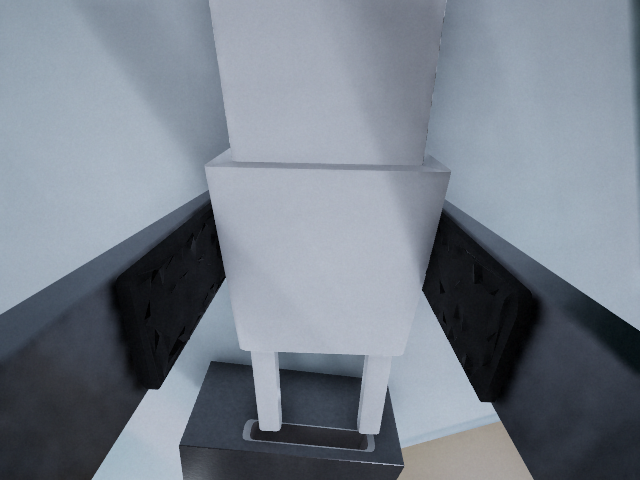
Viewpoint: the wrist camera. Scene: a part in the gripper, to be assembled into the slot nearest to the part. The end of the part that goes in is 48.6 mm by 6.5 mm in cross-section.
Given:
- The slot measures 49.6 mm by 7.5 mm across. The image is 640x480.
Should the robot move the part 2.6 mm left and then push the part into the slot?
Not yet. Swing the part's tail end 9 deg right, pivoting on its leading end. Then make that move, and slide it straight in.
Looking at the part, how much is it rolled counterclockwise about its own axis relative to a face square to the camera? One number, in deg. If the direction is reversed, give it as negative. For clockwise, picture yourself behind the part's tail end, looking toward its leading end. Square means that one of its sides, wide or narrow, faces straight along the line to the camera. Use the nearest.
-1
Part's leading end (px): (319, 425)
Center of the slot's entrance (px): (310, 435)
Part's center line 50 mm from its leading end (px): (320, 334)
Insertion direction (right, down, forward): [-0.16, 0.86, 0.49]
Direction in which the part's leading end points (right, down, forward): [-0.01, 0.88, 0.47]
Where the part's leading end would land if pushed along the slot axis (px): (316, 436)
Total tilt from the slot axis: 9 deg
